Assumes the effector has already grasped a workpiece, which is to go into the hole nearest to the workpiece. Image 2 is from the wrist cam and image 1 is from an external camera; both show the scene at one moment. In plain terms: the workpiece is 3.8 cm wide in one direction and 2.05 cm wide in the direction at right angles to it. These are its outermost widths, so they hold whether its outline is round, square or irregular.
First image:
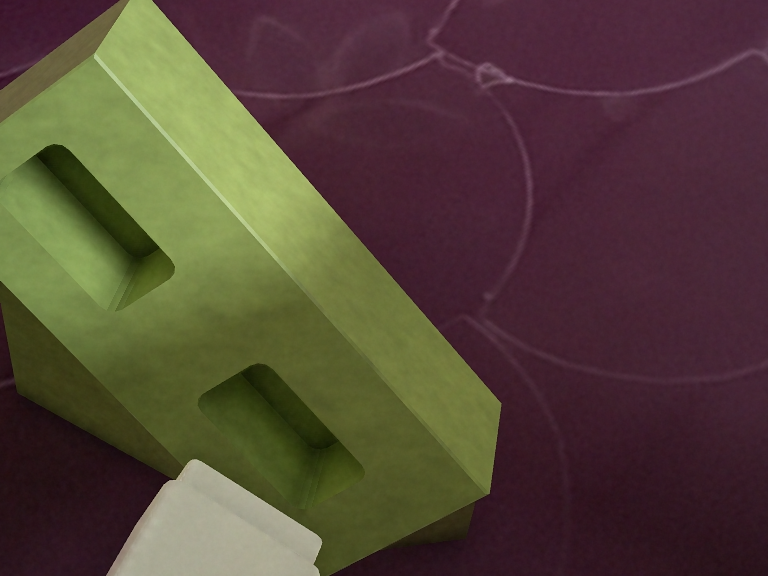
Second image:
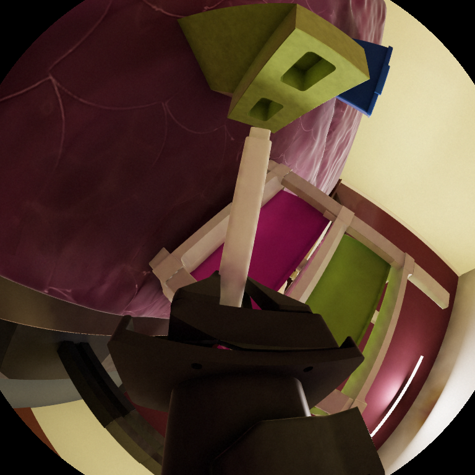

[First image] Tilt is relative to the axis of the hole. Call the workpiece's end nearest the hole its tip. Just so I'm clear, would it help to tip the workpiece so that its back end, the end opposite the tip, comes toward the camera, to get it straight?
No
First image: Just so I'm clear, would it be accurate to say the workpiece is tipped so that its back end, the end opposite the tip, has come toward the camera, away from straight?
Yes
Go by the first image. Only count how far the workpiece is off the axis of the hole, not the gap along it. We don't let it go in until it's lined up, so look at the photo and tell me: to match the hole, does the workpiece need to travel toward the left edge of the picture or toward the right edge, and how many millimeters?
Toward the right edge, 3 mm
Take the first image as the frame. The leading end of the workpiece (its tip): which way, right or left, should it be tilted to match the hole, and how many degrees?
Left, 6°
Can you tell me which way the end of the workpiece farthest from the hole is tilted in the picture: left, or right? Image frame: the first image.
Left
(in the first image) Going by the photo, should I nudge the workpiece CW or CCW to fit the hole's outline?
Nudge it 21° CW.
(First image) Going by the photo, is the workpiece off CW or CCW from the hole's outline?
It's off 21° CCW.
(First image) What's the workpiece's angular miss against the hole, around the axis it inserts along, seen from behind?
21 degrees counterclockwise
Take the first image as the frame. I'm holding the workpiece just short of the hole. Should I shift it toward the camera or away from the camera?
I should shift it away from the camera.
